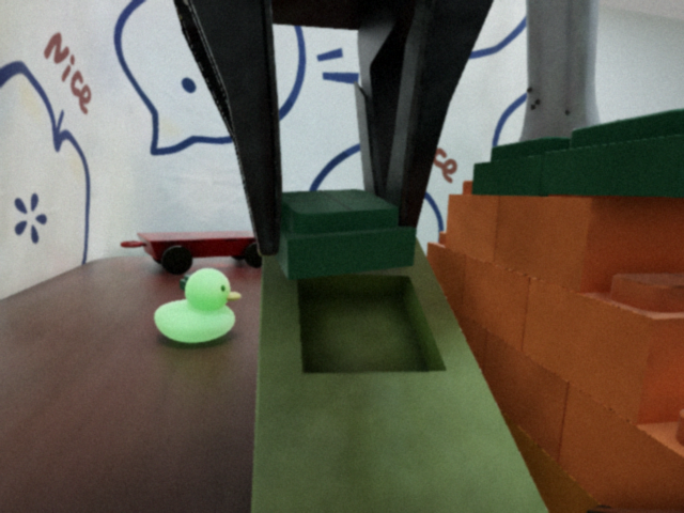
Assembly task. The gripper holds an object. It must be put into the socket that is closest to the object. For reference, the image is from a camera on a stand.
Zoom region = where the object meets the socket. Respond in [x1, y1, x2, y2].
[170, 100, 560, 490]
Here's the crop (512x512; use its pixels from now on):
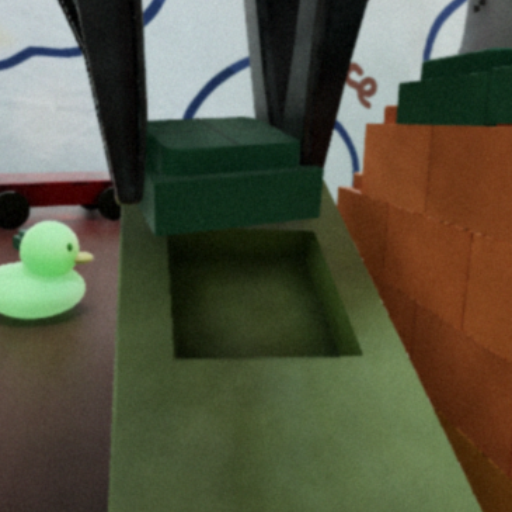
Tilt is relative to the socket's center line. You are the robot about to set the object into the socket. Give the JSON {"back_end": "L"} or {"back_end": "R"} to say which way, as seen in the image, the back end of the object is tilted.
{"back_end": "L"}
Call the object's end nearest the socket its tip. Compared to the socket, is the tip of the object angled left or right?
Right.
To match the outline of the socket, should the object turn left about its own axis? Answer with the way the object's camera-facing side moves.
Yes
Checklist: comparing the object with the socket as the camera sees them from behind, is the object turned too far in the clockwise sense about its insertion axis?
No
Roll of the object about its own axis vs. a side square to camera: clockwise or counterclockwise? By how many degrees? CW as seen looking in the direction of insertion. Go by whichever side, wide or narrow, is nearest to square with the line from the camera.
Counterclockwise, 19°
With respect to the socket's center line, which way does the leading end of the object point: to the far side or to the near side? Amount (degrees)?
Near side, 16°
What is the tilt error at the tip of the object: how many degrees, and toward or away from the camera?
16° toward the camera
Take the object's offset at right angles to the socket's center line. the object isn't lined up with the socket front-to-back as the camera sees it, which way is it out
back, away from the camera
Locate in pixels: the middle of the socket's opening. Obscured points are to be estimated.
[255, 284]
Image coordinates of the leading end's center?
[214, 198]
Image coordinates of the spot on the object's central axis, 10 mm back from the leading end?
[214, 150]
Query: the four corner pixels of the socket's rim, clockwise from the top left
[166, 226], [314, 231], [363, 356], [174, 359]
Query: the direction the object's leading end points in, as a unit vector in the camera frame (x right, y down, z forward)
[-0.03, 0.94, 0.34]
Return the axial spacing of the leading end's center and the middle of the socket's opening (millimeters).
12 mm
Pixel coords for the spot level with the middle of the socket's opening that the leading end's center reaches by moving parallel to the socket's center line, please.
[206, 241]
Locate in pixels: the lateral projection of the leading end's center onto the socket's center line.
[267, 241]
